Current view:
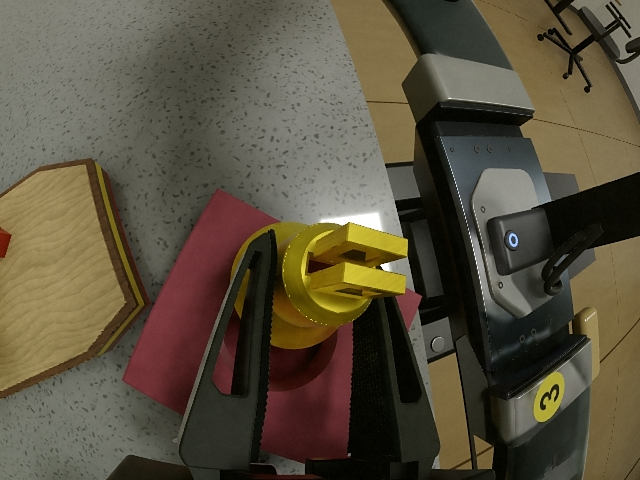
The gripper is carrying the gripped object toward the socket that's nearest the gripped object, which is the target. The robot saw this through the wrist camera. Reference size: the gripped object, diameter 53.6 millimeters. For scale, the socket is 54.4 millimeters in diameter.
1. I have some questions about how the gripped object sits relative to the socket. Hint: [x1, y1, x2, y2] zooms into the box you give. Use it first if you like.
[120, 50, 510, 440]
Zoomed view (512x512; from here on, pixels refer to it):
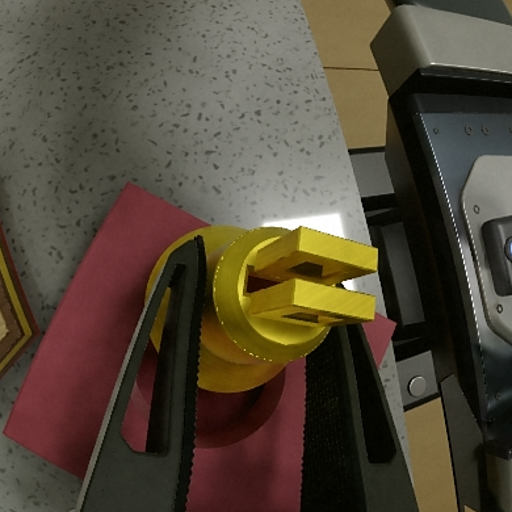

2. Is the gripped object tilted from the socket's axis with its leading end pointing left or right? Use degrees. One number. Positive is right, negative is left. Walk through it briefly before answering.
Leading end at [229, 307]
50 mm back along its center line: [310, 283]
If it were straight, that would be at [265, 300]
The difference has a component of 46.4 px right
At about 4.83 px/mm, that's 46.4 / 4.83 = 9.6 mm
Its back end leans asin(9.6 / 50) = 11° that way, so its leading end points left
Answer: -11

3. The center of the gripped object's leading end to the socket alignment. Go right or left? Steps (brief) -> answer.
Leading end at [229, 307], socket at [207, 371]
Gap along the axis ≈ 9.5 mm
Pushed straight in, it lands at [225, 308]
Its miss has a component of 18.5 px right
Scale that way ≈ 2.96 px/mm
Offset = 18.5 / 2.96 = 6.2 mm
Answer: Left

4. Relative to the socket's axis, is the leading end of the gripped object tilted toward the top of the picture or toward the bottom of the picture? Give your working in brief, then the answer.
Leading end at [229, 307]
50 mm back along its center line: [310, 283]
If it were straight, that would be at [265, 300]
The difference has a component of 17.3 px toward the top of the picture
At about 5.02 px/mm, that's 17.3 / 5.02 = 3.4 mm
Its back end leans asin(3.4 / 50) = 4° that way, so its leading end points toward the bottom of the picture
Answer: Down

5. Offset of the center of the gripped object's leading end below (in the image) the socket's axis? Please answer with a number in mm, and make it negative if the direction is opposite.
-21.6

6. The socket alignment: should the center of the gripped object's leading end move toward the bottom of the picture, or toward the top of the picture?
Down

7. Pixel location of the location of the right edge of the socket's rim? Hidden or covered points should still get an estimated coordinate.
[285, 370]

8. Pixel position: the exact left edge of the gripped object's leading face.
[144, 303]

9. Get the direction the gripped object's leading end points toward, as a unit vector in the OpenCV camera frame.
[-0.40, 0.23, 0.89]
